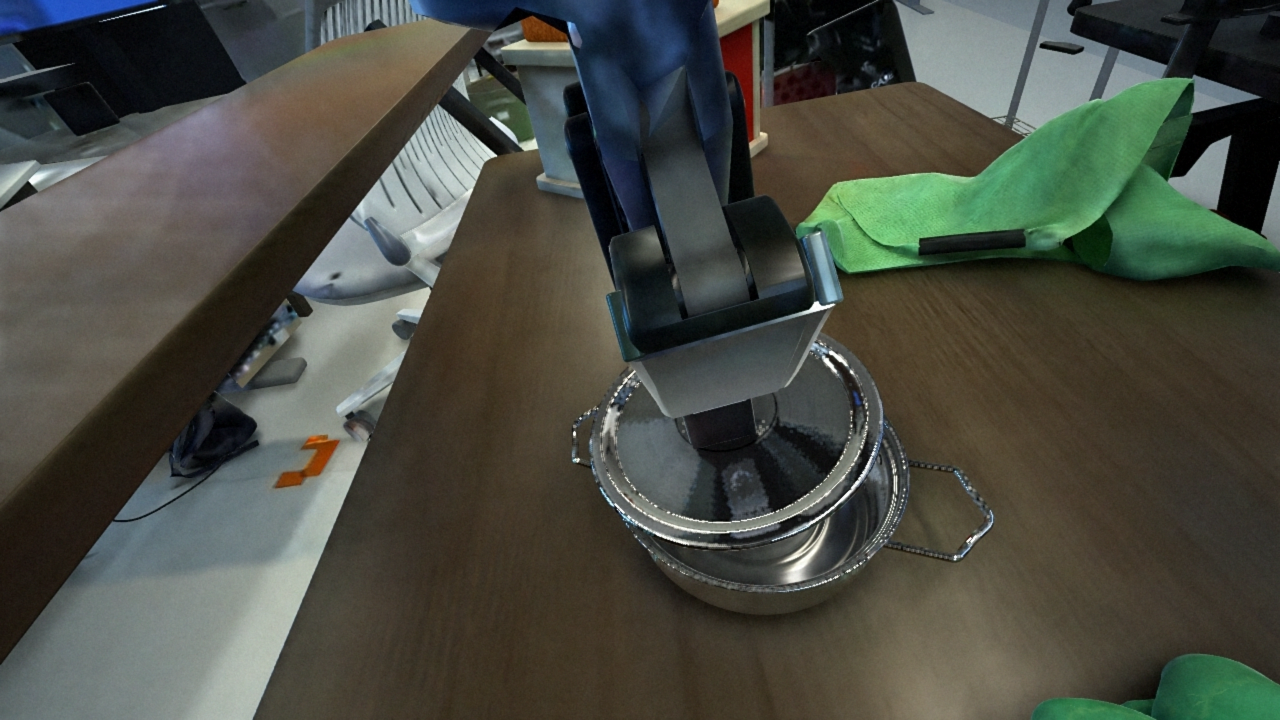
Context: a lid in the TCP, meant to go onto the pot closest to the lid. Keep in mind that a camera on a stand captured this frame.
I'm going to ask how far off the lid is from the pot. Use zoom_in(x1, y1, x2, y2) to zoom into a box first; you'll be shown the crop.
zoom_in(520, 160, 1080, 720)
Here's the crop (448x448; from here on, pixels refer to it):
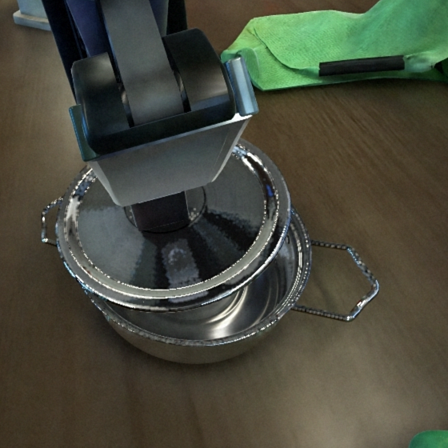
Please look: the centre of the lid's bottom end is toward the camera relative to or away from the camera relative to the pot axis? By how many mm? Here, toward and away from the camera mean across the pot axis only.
away, 6.3 mm
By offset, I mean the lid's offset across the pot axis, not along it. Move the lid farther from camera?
No
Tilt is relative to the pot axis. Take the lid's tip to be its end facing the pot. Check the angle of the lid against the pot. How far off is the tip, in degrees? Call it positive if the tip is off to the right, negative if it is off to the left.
+8°
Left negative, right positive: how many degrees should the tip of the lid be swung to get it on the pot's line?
-8°
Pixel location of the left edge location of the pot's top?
[72, 235]
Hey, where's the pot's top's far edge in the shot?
[179, 157]
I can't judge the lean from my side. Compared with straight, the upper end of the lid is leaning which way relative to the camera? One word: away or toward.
toward
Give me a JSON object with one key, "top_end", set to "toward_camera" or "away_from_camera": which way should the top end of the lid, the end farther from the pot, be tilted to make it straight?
{"top_end": "away_from_camera"}
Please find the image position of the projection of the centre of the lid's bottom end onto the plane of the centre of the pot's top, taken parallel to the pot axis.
[166, 222]
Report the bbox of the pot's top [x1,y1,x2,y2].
[71, 158, 310, 346]
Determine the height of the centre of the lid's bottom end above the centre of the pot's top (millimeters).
11.2 mm
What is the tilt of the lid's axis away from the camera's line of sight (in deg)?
41°
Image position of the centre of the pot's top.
[185, 233]
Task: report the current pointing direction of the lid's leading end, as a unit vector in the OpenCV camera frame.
[0.28, 0.71, 0.65]
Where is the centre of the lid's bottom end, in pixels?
[165, 205]
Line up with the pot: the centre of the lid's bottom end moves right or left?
right
